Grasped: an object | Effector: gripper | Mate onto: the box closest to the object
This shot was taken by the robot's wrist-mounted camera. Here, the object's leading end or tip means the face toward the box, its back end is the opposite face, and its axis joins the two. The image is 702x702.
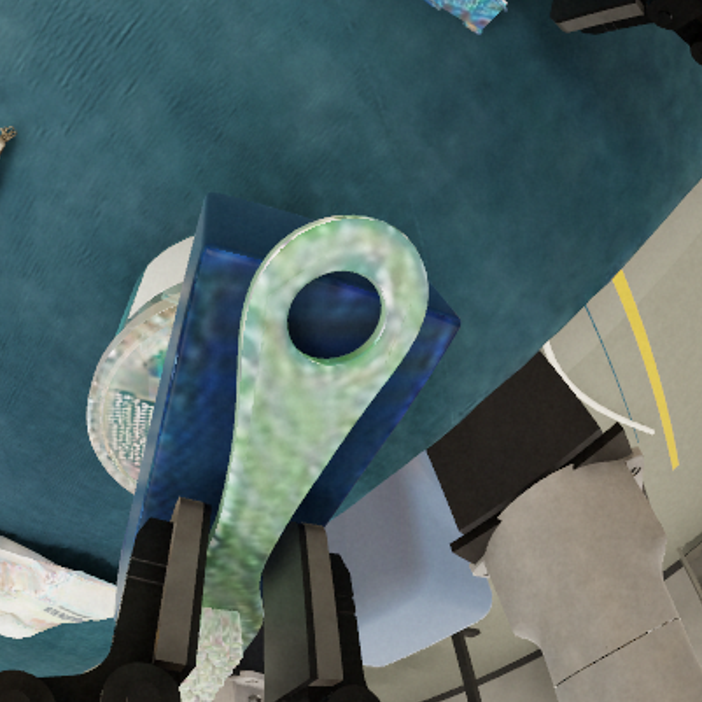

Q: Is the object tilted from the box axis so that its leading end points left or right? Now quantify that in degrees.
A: 1 deg left
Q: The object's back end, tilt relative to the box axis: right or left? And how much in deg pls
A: 1 deg right
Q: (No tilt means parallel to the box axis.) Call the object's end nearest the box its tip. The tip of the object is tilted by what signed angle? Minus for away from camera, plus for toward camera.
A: -7°
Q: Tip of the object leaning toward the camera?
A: No
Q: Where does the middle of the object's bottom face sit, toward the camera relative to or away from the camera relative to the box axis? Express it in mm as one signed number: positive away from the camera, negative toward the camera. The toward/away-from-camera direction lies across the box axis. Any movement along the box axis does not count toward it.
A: -10.8
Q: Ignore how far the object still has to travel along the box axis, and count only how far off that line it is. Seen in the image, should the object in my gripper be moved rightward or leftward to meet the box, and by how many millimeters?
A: Rightward, 1.1 mm
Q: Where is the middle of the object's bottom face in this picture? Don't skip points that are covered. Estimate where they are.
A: (227, 555)
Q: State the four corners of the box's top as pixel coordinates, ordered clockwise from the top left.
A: (201, 240), (467, 318), (241, 638), (114, 625)
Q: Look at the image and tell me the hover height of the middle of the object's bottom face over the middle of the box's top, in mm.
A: 13.5
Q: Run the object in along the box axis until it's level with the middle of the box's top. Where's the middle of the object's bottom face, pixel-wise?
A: (226, 511)
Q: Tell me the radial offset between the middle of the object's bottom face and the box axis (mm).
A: 10.8
